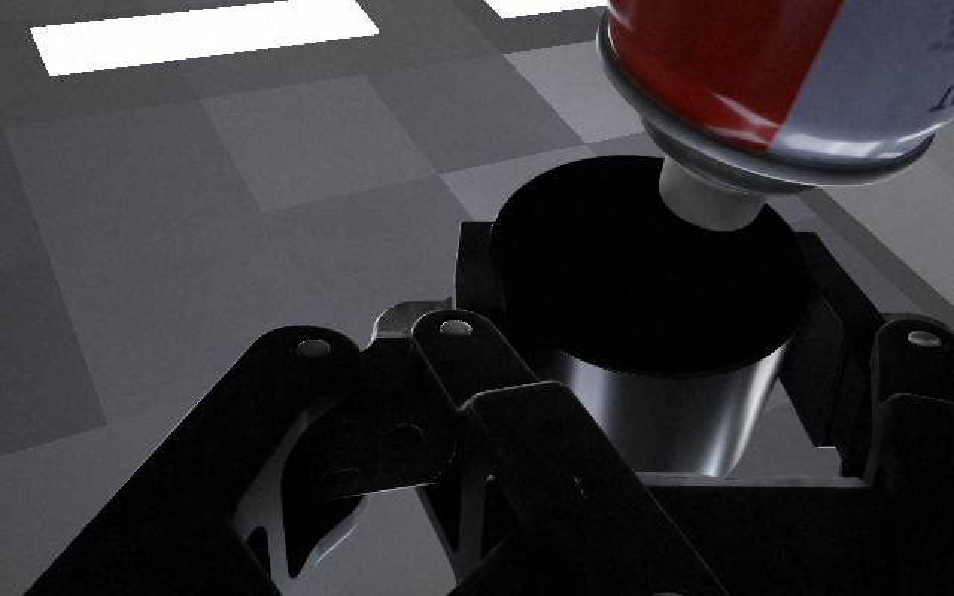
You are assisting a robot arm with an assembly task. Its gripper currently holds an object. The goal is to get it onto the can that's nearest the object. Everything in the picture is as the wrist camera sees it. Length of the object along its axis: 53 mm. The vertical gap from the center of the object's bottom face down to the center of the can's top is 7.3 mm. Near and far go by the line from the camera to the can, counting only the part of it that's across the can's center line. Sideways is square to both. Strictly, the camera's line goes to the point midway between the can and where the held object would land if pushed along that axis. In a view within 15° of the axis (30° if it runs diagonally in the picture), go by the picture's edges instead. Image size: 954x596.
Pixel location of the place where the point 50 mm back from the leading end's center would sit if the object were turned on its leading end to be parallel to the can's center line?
(573, 432)

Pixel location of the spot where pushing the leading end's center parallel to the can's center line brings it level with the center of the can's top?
(662, 219)

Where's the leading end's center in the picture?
(648, 252)

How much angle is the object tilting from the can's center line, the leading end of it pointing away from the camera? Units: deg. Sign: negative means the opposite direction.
-4

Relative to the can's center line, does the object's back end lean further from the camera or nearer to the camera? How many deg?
Further, 4 degrees

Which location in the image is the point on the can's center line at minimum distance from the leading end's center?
(691, 233)

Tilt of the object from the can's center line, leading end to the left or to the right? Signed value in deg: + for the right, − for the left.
-7

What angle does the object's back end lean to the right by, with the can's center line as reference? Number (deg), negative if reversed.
7

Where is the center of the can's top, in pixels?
(706, 200)

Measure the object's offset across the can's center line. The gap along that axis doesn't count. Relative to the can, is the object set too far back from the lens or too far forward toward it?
Too far forward toward the lens, 9.3 mm.

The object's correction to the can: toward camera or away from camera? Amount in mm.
Away from camera, 9.3 mm.

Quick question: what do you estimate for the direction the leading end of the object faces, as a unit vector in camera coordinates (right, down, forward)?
[0.03, -0.69, -0.72]

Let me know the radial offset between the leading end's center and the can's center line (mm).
10.7 mm
